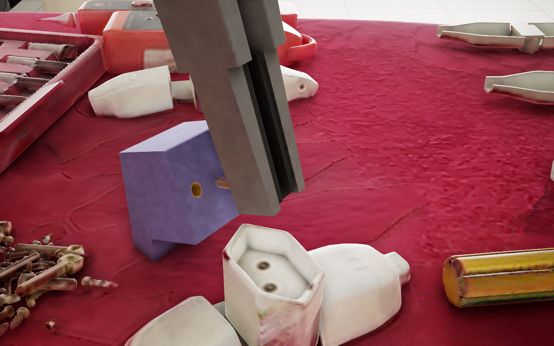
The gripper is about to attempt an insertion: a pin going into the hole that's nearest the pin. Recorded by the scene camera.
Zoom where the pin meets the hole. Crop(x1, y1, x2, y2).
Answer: crop(160, 130, 260, 230)
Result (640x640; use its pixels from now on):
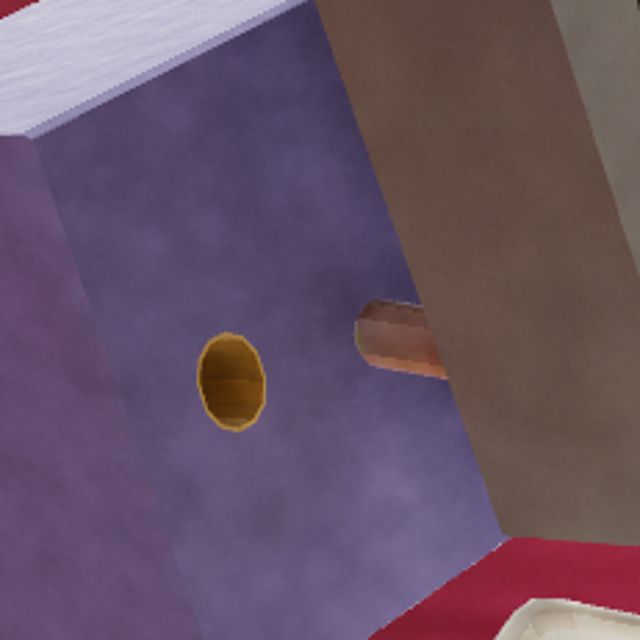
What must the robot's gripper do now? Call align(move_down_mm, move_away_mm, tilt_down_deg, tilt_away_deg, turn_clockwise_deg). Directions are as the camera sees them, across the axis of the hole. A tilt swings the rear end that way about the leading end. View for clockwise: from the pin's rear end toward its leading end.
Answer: align(2.8, -7.5, -4, -2, 0)
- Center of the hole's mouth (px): [232, 382]
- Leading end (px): [368, 331]
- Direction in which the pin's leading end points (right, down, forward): [-0.78, -0.08, 0.62]
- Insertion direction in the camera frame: [-0.76, 0.00, 0.65]
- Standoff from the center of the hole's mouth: 2.1 mm
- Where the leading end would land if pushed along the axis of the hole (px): [341, 331]
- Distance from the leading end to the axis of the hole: 8.0 mm
